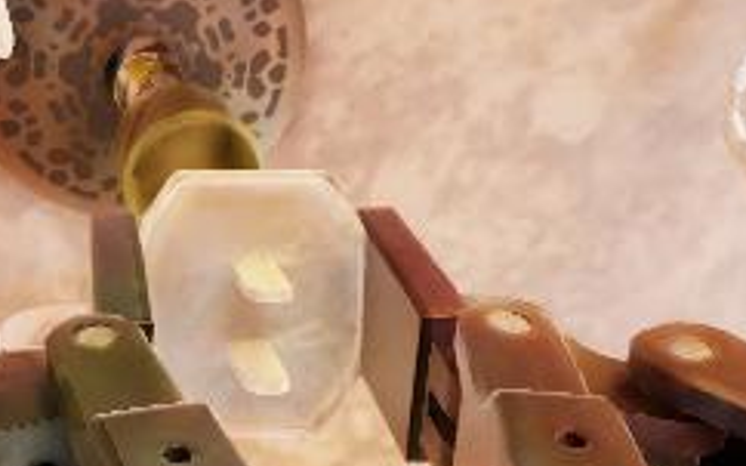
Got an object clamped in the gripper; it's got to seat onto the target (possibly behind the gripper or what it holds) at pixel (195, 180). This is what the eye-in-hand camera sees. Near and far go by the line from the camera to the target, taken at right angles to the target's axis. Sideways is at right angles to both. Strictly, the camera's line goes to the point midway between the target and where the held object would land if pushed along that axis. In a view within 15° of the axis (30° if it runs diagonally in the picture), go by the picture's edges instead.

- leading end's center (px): (246, 301)
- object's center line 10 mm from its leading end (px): (259, 322)
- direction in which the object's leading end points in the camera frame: [-0.07, -0.17, 0.98]
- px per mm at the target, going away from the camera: 4.6
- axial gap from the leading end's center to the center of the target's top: 60 mm
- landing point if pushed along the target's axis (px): (175, 155)
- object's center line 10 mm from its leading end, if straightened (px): (263, 336)
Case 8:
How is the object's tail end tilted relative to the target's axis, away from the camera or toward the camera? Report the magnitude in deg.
13° toward
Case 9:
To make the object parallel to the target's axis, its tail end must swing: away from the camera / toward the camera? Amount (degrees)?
13° away
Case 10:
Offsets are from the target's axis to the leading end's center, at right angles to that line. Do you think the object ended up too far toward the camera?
Yes
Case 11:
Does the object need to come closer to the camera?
No.
